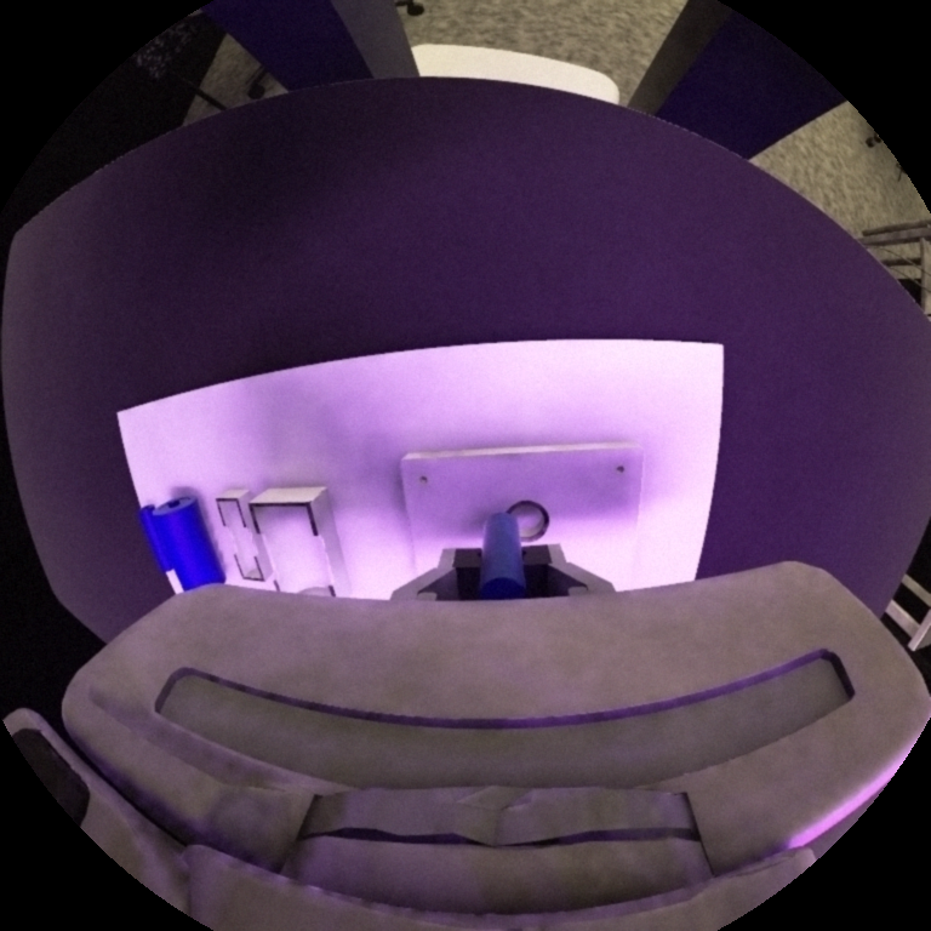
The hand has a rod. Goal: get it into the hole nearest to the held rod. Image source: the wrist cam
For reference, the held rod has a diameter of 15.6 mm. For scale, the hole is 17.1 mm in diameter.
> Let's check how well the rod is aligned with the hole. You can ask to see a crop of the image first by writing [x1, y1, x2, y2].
[440, 470, 580, 610]
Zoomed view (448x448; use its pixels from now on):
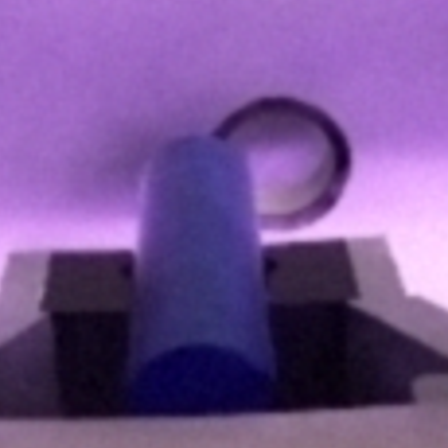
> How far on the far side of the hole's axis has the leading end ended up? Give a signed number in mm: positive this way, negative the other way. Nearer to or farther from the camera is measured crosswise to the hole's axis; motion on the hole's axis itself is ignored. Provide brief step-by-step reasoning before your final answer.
Leading end at [197, 184], hole at [276, 166]
Gap along the axis ≈ 8.9 mm
Pushed straight in, it lands at [197, 155]
Its miss has a component of 18.0 px nearer to the camera
Scale that way ≈ 6.17 px/mm
Offset = 18.0 / 6.17 = 2.9 mm
So: -2.9
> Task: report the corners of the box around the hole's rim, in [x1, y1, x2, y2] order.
[217, 112, 334, 217]
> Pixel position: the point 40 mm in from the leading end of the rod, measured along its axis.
[201, 357]
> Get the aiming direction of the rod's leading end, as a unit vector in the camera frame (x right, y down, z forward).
[0.08, -0.31, 0.95]
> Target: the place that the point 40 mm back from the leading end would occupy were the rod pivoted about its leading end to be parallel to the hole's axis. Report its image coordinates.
[199, 355]
